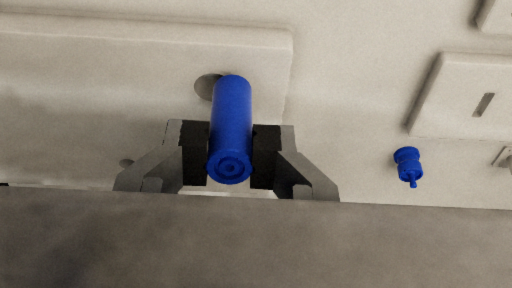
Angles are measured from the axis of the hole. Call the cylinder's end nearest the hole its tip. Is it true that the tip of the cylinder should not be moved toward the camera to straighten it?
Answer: No
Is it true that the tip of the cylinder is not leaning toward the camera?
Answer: Yes
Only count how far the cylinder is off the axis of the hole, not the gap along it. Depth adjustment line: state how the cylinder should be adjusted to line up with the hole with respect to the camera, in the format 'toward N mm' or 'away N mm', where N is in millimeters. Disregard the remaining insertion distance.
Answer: away 4.2 mm
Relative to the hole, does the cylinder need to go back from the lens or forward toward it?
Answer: Back from the lens, 4.2 mm.
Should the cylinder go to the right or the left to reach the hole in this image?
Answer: The left
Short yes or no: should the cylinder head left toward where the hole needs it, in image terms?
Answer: Yes
